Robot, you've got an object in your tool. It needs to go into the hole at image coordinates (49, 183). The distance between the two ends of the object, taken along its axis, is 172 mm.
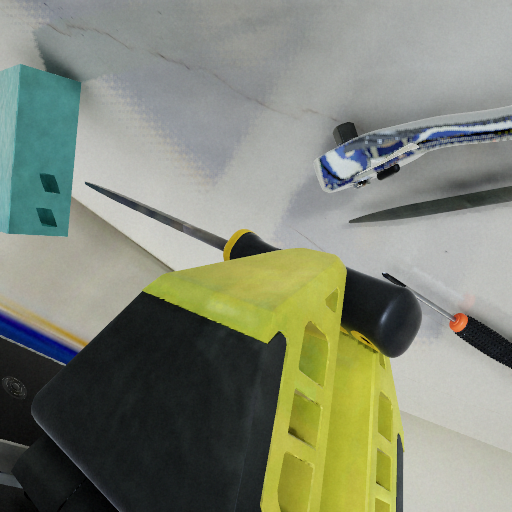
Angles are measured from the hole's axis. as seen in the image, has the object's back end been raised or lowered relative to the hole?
it's been lowered.

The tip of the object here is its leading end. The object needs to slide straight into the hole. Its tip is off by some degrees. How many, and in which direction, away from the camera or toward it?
2 degrees, away from the camera.

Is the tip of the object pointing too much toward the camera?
No

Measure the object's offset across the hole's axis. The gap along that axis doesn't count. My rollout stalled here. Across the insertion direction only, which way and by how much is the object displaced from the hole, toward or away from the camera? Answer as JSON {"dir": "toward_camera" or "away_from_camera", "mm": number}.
{"dir": "away_from_camera", "mm": 7.1}

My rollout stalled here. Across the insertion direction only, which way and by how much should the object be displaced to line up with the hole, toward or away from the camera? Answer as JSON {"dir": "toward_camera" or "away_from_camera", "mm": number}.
{"dir": "toward_camera", "mm": 7.1}

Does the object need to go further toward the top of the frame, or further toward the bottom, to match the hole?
Further toward the bottom

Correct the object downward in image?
Yes

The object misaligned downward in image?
No
